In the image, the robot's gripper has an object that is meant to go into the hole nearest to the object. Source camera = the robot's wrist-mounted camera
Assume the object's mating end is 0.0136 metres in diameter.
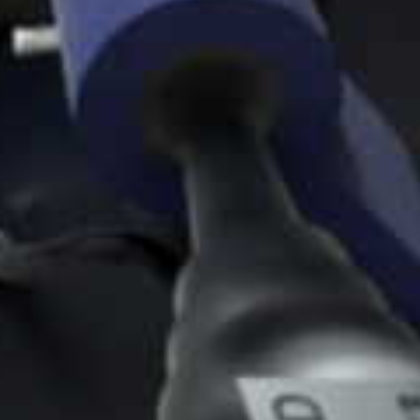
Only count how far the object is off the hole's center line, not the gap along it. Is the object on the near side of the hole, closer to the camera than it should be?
No
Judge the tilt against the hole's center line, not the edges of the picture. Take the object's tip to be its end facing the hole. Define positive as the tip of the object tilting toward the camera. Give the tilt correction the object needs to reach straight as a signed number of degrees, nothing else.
4.1
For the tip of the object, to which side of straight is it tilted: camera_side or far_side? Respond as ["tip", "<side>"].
["tip", "far_side"]
